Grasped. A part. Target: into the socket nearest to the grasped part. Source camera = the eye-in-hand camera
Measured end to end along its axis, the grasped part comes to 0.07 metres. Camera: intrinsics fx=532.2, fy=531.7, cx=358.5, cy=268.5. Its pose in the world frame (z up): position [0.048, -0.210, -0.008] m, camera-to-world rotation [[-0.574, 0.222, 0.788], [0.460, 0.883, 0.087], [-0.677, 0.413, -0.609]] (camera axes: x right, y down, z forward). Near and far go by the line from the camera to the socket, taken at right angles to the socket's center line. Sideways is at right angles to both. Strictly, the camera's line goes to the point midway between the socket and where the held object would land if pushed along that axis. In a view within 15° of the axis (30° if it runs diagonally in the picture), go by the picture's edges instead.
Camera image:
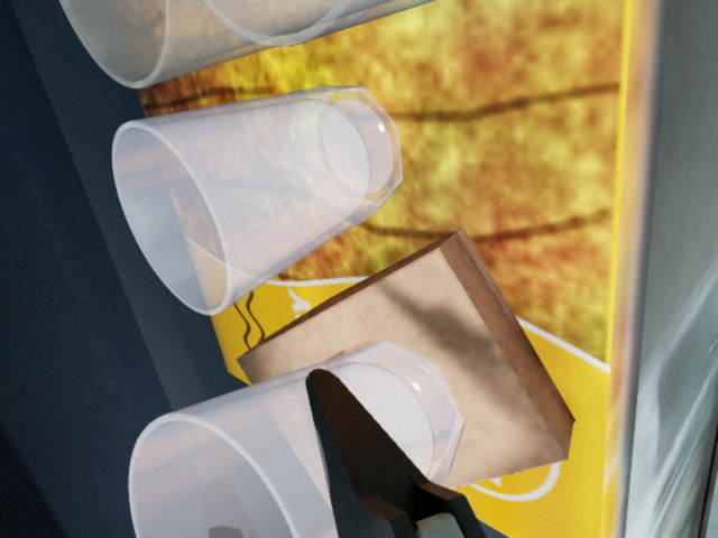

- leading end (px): (399, 410)
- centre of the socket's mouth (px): (383, 408)
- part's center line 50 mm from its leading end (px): (280, 494)
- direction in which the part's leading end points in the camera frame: [0.57, -0.15, 0.80]
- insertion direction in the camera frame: [0.43, -0.31, 0.85]
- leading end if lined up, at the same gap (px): (375, 418)
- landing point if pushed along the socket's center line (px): (406, 399)
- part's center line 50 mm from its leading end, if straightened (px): (313, 536)

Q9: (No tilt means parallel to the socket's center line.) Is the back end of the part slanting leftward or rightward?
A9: It slants leftward.

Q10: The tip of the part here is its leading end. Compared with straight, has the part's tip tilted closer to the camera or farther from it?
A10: Farther from the camera.

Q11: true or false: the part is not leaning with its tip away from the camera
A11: false

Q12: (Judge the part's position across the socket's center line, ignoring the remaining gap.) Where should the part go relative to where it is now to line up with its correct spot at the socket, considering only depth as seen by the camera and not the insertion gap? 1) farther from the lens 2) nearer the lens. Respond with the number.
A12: 1

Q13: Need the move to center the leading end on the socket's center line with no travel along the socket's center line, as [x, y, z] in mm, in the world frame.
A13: [8.6, 0.6, 3.3]

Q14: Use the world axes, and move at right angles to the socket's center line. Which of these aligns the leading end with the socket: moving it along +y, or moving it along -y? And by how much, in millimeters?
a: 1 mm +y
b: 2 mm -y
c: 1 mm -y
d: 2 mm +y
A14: a

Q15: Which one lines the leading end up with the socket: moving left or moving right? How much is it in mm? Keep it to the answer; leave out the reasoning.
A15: left, 4 mm

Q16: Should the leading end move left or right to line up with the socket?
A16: left

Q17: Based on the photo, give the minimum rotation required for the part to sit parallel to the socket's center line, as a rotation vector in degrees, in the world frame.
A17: [-11, -5, -4]

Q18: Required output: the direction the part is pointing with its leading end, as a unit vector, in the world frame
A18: [0.27, 0.20, -0.94]
